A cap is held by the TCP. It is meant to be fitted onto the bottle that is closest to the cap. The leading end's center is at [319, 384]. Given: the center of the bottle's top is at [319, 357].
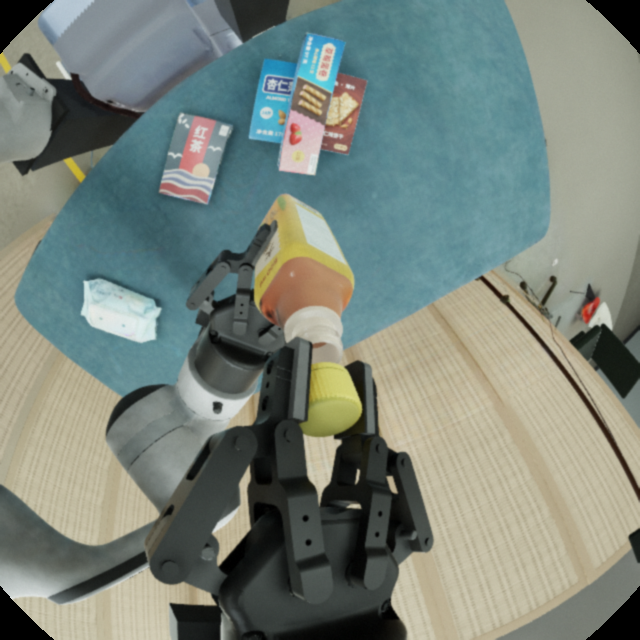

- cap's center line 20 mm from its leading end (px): [329, 417]
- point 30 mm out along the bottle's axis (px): [330, 405]
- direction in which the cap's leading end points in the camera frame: [-0.22, -0.56, 0.80]
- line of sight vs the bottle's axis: 47°
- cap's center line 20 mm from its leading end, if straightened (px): [326, 419]
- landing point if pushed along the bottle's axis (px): [313, 360]
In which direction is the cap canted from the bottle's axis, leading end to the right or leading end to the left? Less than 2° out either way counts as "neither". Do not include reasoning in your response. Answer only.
left
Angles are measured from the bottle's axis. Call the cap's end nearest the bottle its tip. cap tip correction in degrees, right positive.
4
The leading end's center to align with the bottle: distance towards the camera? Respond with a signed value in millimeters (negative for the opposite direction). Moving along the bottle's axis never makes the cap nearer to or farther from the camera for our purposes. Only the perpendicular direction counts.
1.2
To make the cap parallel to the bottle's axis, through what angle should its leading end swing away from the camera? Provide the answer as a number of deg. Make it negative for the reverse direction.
-4
